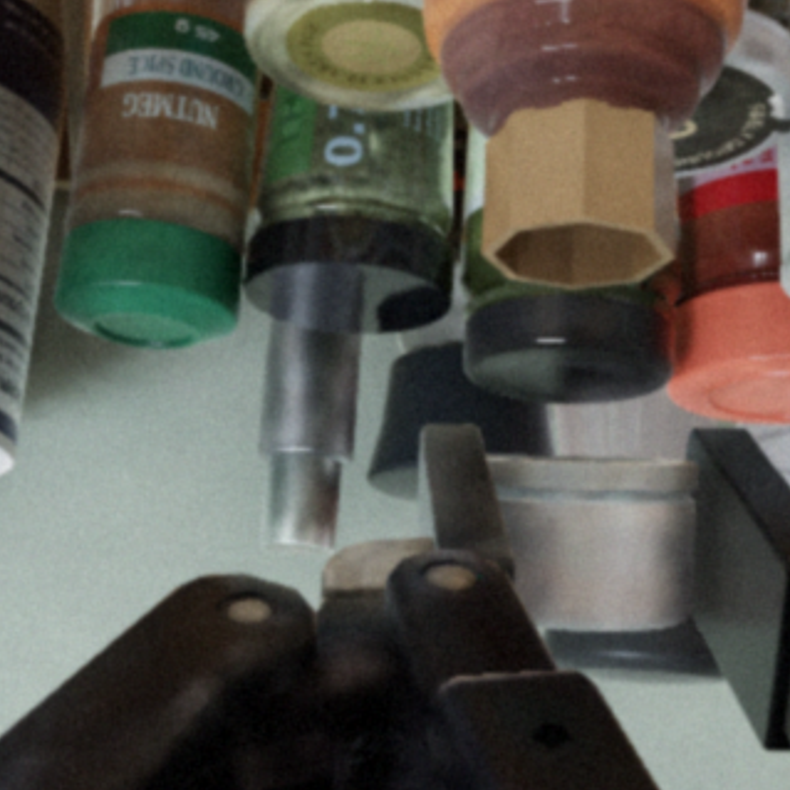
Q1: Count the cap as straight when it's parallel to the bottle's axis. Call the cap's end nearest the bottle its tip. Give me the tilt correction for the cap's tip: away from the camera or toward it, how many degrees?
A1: Away from the camera, 15°

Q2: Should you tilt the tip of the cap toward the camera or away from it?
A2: away

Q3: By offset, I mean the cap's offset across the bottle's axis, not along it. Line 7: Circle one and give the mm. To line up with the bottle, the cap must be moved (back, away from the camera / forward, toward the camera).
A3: Forward, toward the camera, 2 mm

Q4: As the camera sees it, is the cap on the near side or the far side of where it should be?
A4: the far side

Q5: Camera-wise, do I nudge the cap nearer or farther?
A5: nearer
